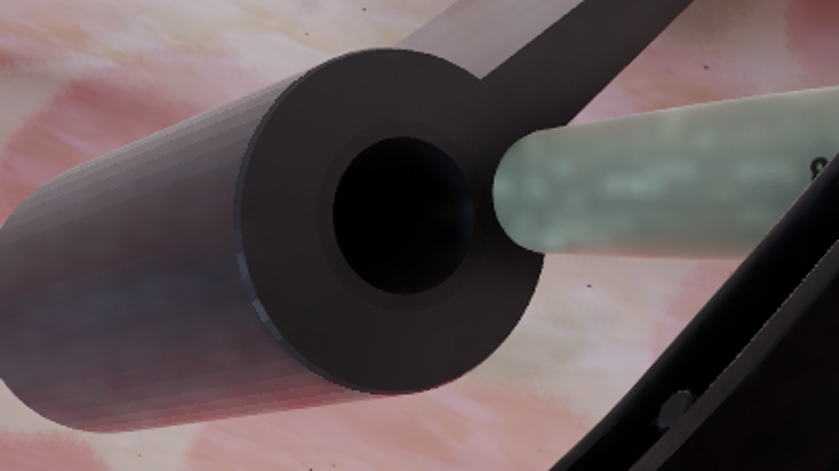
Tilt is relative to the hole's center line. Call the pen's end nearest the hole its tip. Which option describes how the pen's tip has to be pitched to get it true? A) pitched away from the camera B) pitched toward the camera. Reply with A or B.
B
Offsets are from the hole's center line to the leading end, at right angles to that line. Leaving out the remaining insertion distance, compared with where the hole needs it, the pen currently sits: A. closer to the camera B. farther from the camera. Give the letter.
B
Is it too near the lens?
No
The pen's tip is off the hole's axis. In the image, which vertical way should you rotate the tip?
Down
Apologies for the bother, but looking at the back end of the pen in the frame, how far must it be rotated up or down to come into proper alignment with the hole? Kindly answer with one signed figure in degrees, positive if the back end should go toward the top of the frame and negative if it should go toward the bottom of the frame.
+6°
